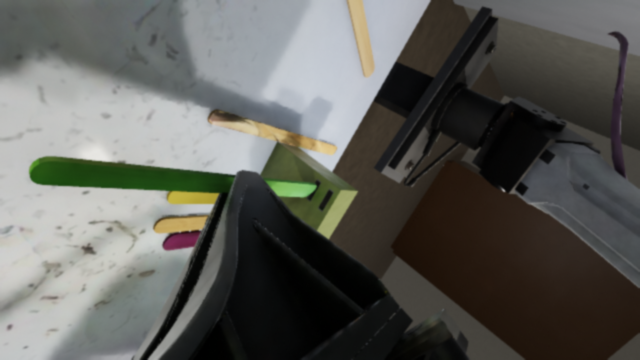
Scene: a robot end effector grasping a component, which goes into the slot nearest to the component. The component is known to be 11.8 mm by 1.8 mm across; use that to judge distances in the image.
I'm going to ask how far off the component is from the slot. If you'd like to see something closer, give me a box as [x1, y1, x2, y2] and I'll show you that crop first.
[260, 130, 360, 230]
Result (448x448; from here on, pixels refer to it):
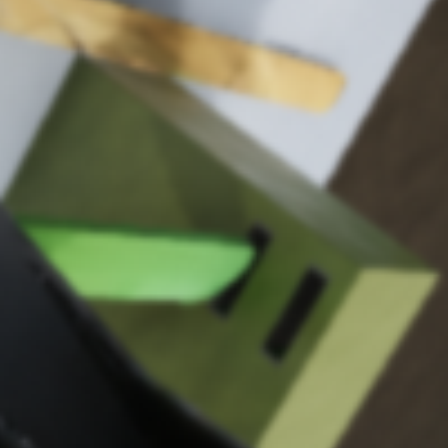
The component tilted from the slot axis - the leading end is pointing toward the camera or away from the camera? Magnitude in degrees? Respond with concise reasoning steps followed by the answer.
If it were straight, the component would be seen about 34° from end-on
It's seen about 32° from end-on
Its back end leans 34 - 32 = 2° toward the camera, so its leading end points away from the camera
=> away, 2°
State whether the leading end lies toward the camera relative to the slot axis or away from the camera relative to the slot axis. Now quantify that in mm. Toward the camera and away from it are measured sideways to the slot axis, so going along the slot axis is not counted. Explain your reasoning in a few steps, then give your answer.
Leading end at (234, 270), slot at (240, 271)
Gap along the axis ≈ 0.3 mm
Pushed straight in, it lands at (235, 270)
Its miss has a component of 4.3 px away from the camera
Scale that way ≈ 5.84 px/mm
Offset = 4.3 / 5.84 = 0.7 mm
=> away, 0.7 mm
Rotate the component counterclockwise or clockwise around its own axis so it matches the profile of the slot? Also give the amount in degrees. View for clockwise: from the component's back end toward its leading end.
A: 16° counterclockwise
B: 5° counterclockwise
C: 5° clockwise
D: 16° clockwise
A
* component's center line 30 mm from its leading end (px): (105, 260)
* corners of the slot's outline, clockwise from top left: (254, 223), (272, 237), (226, 317), (209, 303)
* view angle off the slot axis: 33°
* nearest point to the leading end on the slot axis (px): (239, 270)
